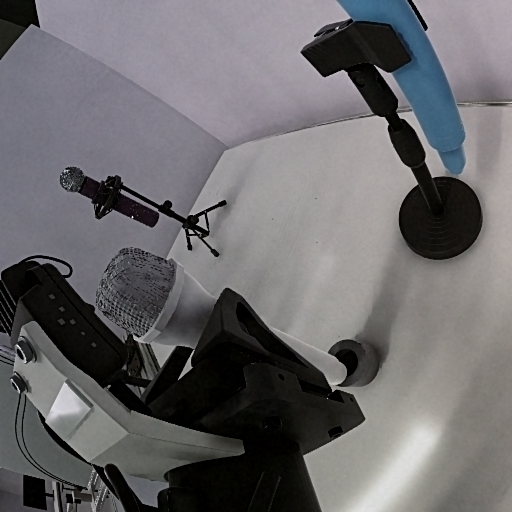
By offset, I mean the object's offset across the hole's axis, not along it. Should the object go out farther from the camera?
No
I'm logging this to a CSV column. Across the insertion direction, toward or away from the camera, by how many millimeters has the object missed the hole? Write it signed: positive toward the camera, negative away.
-4.0
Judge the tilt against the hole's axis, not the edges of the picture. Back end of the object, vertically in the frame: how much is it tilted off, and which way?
5°, up
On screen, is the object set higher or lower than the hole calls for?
lower
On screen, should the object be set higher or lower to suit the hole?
higher
